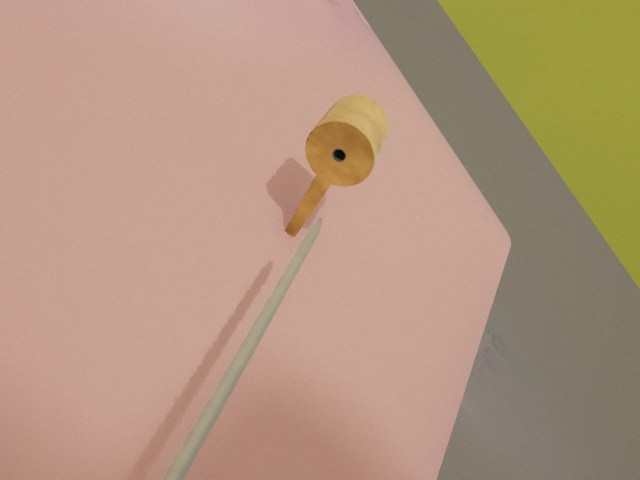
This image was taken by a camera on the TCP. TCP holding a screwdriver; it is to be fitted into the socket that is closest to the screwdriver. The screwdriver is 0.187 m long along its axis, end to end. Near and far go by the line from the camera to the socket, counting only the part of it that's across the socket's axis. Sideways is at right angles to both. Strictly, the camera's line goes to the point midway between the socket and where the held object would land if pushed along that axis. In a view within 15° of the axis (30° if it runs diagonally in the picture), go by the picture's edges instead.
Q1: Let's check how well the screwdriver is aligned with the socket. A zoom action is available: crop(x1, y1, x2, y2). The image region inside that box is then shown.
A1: crop(230, 120, 420, 310)
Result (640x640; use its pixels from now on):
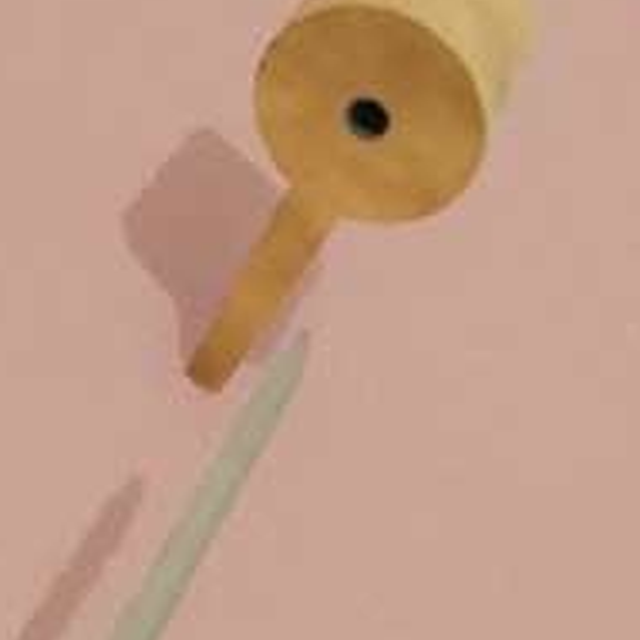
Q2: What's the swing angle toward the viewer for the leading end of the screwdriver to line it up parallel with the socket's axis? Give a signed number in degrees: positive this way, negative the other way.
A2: 1
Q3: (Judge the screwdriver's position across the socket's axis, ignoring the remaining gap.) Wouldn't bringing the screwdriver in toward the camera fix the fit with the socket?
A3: Yes
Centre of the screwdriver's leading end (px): (305, 334)
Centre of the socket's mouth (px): (367, 118)
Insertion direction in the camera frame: [0.30, -0.56, 0.77]
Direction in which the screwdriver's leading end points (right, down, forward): [0.29, -0.55, 0.78]
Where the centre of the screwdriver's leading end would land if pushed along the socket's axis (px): (383, 197)
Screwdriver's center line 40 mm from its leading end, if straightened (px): (171, 567)
